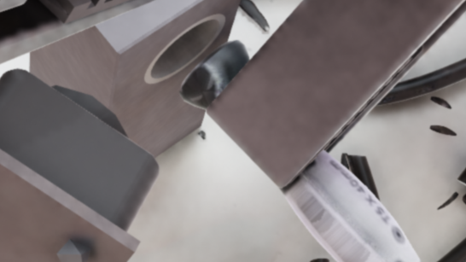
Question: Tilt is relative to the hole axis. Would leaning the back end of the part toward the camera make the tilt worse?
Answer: No
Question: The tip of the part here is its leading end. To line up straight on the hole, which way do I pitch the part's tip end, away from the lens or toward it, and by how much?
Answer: Away from the lens, 6°
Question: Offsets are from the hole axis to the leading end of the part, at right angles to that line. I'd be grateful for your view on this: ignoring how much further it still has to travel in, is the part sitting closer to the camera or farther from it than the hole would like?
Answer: farther
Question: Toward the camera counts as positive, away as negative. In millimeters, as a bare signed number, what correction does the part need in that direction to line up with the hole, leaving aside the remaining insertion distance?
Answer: 2.8
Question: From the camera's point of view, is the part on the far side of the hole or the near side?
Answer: The far side
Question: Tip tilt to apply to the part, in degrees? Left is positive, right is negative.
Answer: -3°
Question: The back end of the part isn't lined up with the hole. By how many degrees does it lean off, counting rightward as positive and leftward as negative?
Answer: +3°
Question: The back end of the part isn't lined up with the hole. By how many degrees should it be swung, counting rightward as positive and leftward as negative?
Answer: -3°
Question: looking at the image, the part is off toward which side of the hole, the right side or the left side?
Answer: the right side
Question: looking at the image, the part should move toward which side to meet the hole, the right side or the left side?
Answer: the left side
